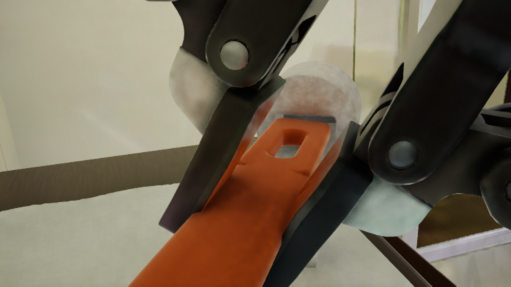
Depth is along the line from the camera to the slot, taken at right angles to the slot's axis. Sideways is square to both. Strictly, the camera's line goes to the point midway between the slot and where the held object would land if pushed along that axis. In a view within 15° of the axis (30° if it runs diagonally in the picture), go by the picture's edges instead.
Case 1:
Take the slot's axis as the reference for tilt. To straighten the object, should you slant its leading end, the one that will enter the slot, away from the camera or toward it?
toward
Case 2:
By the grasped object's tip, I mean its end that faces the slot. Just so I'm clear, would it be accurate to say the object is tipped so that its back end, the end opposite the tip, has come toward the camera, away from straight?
Yes
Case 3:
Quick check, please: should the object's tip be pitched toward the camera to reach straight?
Yes
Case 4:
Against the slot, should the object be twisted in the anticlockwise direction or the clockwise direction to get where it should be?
anticlockwise
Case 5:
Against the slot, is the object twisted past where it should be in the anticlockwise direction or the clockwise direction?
clockwise
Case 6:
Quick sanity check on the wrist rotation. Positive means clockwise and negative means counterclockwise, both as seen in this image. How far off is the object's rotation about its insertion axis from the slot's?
5°
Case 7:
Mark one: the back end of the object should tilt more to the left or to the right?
right
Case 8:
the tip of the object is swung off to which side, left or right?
right
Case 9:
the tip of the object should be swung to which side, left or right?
left
